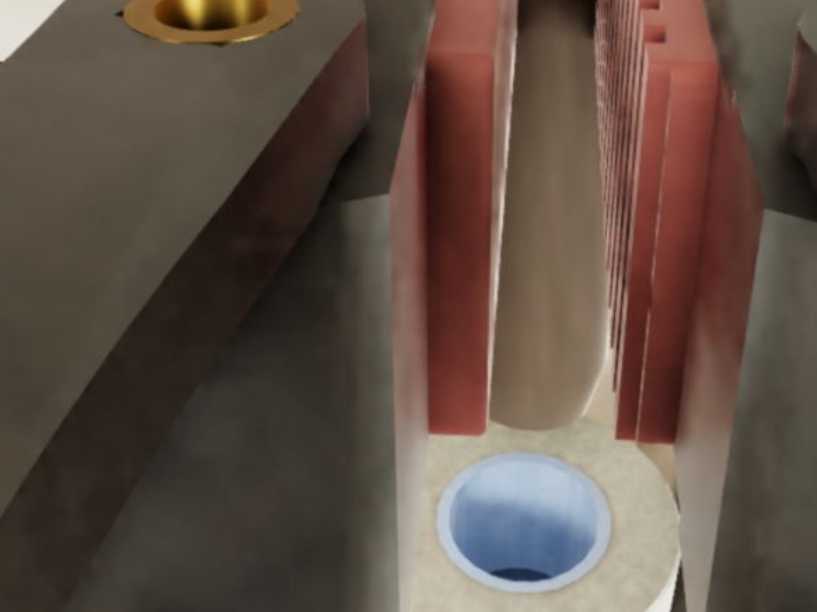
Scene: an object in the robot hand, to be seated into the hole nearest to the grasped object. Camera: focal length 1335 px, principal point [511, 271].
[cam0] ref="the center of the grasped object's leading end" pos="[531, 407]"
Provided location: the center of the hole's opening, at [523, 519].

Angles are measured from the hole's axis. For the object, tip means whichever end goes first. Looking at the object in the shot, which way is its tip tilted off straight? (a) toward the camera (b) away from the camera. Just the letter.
a
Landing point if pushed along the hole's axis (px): [524, 505]
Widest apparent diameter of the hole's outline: 151 px
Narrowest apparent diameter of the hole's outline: 120 px
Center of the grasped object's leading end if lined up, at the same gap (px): [530, 421]
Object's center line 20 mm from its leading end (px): [541, 234]
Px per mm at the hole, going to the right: 9.0
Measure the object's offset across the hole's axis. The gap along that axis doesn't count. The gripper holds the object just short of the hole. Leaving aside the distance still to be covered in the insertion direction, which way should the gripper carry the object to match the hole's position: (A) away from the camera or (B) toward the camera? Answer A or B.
B
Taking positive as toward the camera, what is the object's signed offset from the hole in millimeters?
-2.0 mm
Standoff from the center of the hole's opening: 16.2 mm
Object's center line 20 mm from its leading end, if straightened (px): [540, 264]
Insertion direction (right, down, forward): [-0.03, 0.75, 0.66]
